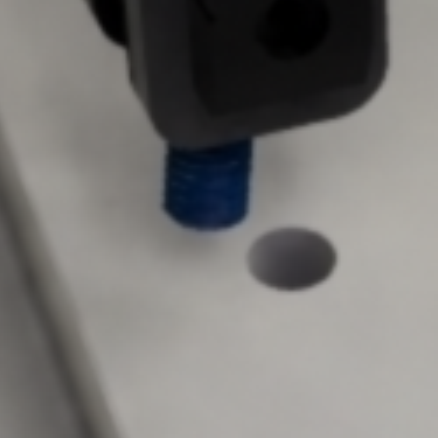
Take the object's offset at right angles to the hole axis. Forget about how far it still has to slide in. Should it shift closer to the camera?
No
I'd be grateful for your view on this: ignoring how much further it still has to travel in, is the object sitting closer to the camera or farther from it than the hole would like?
closer
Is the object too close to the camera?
Yes.
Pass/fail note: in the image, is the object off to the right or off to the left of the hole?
Off to the left
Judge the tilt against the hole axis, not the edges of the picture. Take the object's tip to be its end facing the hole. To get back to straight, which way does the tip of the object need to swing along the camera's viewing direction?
Away from the camera
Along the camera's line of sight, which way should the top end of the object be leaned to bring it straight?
Toward the camera
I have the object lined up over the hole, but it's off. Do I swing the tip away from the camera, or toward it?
Away from the camera.
